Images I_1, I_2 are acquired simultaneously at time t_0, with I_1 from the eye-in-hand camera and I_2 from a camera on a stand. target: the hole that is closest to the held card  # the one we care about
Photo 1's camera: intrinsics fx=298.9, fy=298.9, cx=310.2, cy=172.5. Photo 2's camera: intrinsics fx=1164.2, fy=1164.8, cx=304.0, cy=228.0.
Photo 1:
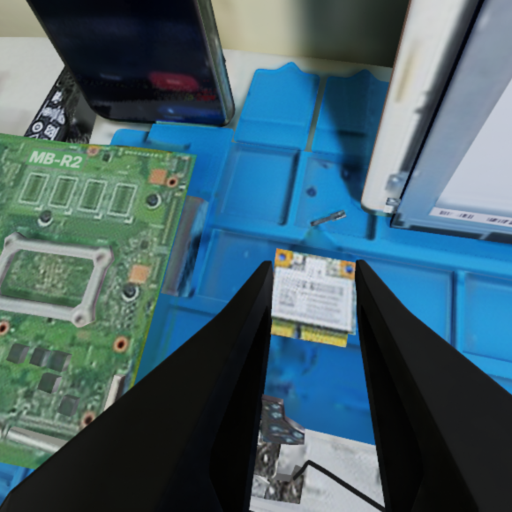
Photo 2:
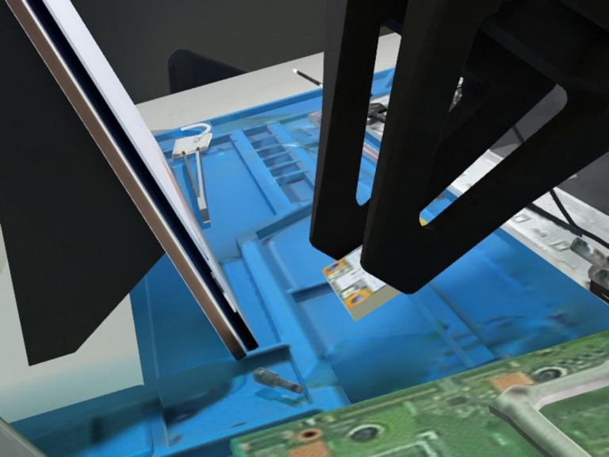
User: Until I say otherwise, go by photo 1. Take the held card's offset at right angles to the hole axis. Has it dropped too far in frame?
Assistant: Yes

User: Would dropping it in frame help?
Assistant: No

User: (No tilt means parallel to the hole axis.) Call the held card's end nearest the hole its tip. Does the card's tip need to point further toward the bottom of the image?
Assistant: No

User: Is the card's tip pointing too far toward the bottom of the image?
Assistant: Yes

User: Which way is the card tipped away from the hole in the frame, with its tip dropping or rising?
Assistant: dropping

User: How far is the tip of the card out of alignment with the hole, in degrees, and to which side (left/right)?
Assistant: 3 degrees, left

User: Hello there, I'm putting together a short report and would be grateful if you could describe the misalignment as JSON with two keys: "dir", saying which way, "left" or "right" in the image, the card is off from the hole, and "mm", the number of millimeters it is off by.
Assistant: {"dir": "left", "mm": 2.4}

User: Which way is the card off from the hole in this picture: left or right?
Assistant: left

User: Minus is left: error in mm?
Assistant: -2.4 mm
